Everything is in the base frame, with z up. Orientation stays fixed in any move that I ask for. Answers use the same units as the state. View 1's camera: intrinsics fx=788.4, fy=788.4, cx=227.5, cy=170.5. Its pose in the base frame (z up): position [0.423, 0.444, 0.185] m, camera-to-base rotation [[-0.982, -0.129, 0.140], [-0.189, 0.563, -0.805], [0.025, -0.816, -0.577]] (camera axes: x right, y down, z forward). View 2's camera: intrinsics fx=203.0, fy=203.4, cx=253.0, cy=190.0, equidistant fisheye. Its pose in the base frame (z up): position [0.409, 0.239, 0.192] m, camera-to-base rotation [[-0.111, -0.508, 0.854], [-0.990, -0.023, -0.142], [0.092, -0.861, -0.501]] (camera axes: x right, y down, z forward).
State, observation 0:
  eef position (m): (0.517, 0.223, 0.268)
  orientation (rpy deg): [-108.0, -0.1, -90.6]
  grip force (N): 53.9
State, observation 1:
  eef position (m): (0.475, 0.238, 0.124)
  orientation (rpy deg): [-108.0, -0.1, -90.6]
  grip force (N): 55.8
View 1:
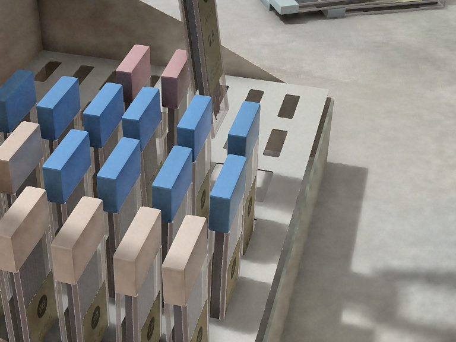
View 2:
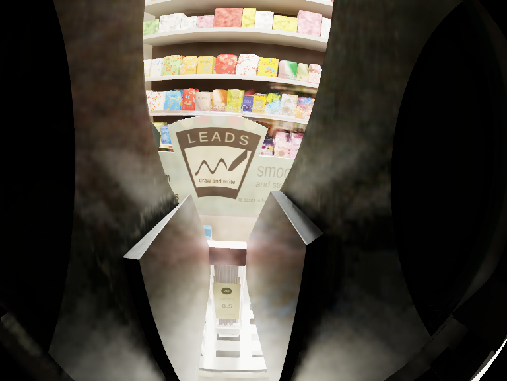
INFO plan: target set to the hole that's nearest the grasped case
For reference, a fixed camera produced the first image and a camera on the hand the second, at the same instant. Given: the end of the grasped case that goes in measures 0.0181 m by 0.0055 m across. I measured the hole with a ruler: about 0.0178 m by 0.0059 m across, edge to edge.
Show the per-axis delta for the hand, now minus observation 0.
(-0.042, 0.015, -0.144)
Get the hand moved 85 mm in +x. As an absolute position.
(0.560, 0.238, 0.124)
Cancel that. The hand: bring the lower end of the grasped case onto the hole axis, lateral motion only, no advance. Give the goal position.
(0.473, 0.238, 0.124)
